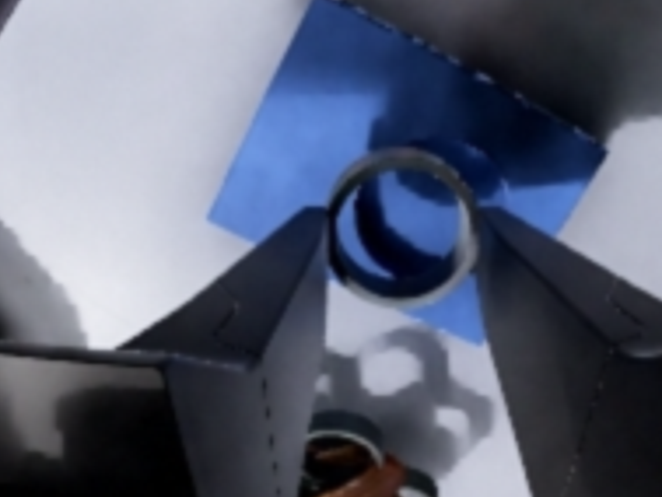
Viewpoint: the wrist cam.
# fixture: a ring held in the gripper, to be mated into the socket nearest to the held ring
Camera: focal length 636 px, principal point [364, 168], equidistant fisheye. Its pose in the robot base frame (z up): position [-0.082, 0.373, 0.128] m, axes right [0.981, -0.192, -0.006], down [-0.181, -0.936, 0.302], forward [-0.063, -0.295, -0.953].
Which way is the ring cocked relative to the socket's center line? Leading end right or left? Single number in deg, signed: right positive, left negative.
-3
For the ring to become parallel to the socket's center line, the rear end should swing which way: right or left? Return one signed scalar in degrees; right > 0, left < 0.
-3
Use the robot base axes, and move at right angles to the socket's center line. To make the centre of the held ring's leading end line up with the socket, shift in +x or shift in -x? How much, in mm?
+x, 6.7 mm
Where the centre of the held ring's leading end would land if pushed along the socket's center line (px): [397, 204]
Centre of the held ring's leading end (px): [398, 219]
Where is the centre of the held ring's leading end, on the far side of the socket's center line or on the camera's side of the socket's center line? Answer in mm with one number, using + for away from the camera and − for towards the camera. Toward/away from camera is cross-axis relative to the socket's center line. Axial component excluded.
-3.6
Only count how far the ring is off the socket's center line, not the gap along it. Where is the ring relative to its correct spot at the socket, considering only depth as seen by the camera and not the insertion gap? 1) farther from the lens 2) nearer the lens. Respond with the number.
2
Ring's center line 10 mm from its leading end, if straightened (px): [401, 241]
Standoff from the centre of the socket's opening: 7.8 mm
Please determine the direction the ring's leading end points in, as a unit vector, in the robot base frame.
[-0.05, -0.10, -0.99]
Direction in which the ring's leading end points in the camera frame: [-0.02, -0.20, 0.98]
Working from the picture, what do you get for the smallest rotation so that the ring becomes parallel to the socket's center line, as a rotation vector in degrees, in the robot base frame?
[6, -3, 0]
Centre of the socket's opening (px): [433, 214]
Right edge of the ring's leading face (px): [470, 204]
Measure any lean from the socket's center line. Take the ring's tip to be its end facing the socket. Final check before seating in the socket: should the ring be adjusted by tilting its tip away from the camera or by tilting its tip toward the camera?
It should be adjusted by tilting its tip 6° toward the camera.
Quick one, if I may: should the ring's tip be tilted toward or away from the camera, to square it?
Toward
